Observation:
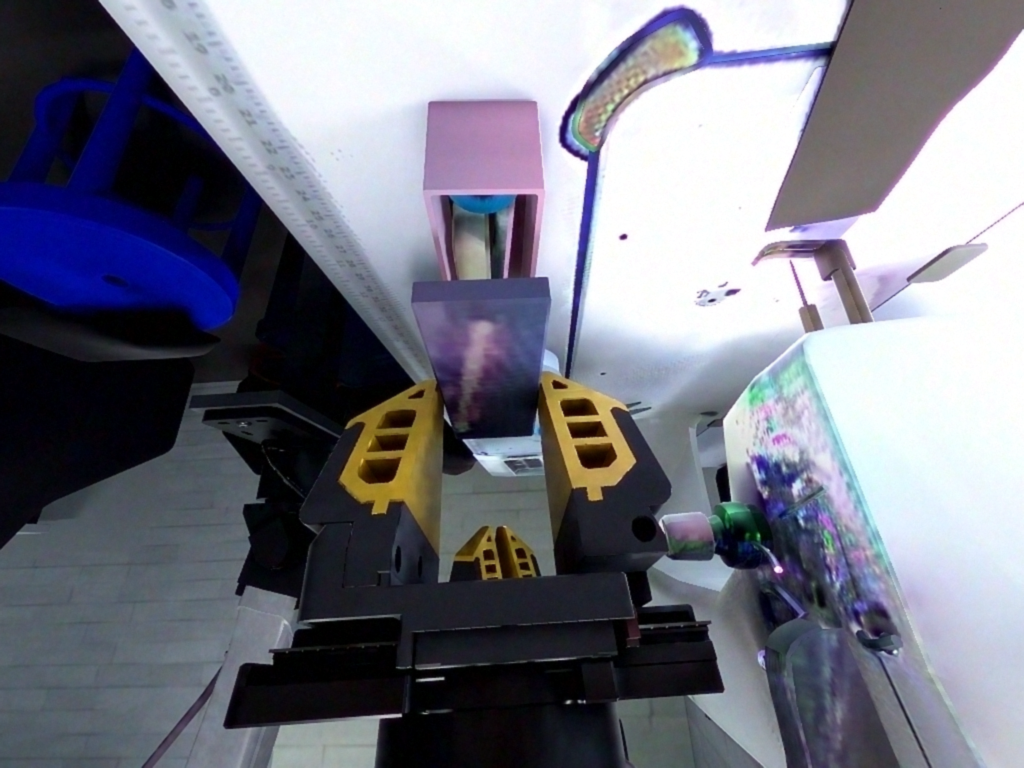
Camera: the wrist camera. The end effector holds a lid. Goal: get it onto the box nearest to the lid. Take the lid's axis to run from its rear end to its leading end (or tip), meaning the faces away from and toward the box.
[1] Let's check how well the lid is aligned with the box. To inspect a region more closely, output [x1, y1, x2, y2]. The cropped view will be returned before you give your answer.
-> [240, 60, 690, 510]
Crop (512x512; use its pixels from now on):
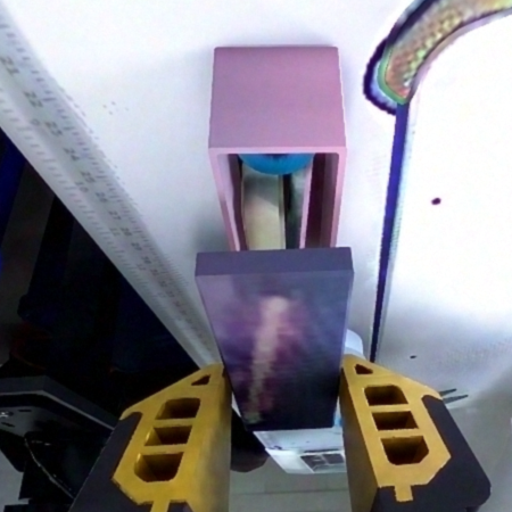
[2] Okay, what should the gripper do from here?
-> Tilt the lid's rear end 7° away from the camera, pivoting on its leading end. Move the lid 10.3 mm towards the camera. Then guide it straight on.
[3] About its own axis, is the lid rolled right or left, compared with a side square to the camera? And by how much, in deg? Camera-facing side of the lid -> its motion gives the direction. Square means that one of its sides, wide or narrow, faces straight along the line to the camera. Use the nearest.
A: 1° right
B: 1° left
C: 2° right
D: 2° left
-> D
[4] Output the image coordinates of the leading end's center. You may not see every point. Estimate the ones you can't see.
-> [283, 354]
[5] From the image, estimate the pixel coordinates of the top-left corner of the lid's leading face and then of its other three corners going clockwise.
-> [195, 252], [351, 246], [332, 410], [245, 415]
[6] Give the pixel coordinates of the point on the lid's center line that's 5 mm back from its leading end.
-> [284, 367]
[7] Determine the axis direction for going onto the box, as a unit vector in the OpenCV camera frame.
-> [-0.03, -0.93, 0.37]
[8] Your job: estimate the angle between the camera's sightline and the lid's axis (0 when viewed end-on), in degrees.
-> 60°
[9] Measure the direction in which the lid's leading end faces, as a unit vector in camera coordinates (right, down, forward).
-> [-0.05, -0.88, 0.48]
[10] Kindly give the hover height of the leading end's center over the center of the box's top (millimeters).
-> 28.3 mm
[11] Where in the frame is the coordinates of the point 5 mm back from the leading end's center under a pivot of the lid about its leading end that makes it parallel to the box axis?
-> [284, 368]
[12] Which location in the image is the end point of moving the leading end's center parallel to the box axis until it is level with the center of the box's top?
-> [282, 280]
